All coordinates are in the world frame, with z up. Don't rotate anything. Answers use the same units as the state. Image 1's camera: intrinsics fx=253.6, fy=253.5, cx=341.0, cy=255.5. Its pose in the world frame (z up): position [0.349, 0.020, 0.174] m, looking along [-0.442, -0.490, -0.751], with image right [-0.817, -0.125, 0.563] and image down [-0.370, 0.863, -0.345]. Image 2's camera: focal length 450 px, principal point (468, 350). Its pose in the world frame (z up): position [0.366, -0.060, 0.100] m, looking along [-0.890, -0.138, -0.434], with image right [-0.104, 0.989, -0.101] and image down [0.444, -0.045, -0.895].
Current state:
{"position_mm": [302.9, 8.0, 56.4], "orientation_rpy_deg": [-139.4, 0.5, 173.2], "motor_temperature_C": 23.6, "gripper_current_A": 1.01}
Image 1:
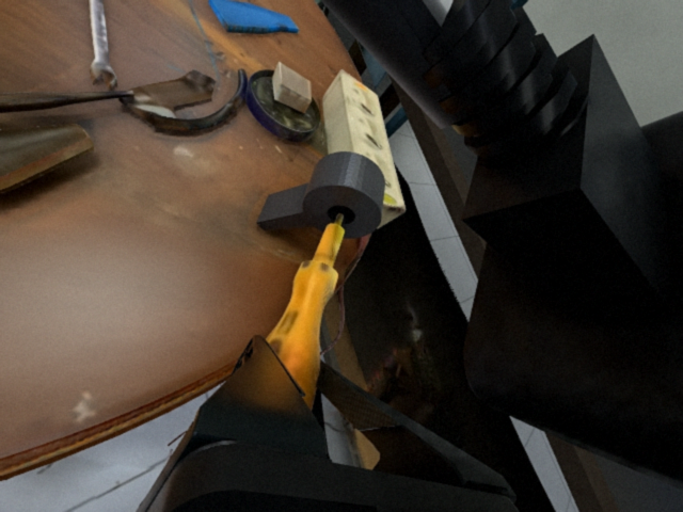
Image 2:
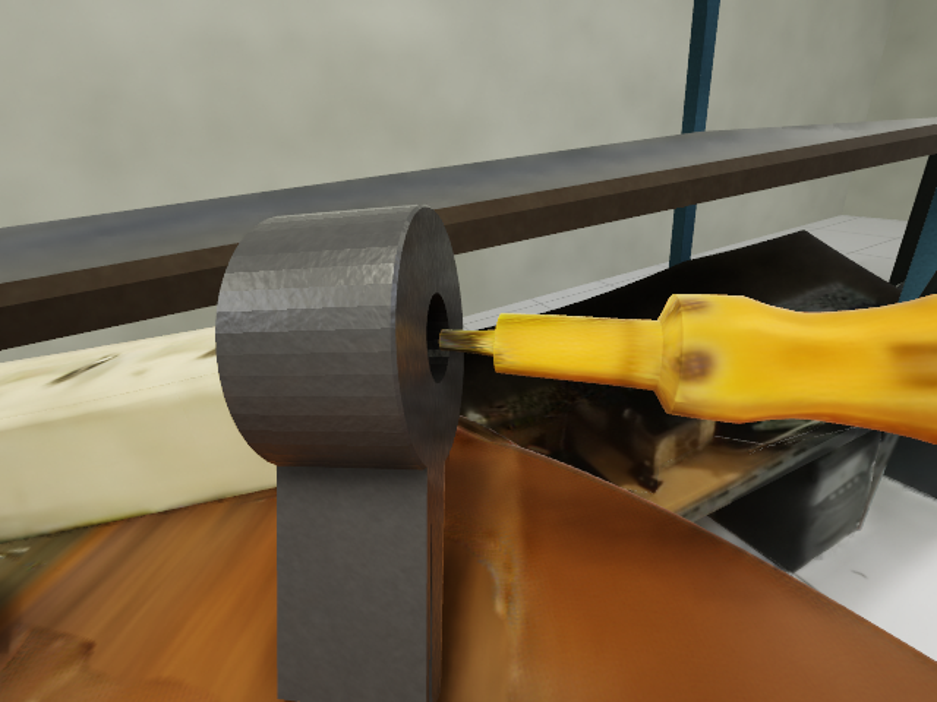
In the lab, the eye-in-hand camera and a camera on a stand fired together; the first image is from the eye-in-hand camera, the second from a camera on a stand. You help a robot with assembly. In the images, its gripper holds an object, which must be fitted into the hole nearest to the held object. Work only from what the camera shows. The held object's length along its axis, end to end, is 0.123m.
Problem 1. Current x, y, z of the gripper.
[302.9, 8.0, 56.4]
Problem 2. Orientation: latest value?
[-139.4, 0.5, 173.2]
